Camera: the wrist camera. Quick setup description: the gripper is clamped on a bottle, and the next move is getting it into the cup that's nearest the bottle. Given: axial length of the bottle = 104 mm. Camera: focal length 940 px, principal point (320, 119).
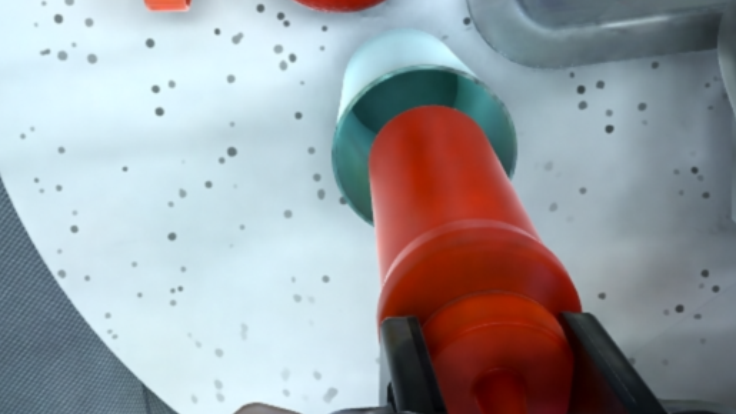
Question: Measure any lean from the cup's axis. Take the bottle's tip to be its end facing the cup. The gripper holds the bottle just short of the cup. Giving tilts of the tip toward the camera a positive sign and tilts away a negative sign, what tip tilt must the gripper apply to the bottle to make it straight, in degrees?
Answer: -5°
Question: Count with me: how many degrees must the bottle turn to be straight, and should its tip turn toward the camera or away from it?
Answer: 5 degrees, away from the camera.
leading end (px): (428, 159)
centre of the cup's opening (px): (424, 155)
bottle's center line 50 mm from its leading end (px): (460, 262)
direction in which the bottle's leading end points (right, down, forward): [-0.02, -0.39, 0.92]
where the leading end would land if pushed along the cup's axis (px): (427, 154)
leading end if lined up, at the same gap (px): (426, 160)
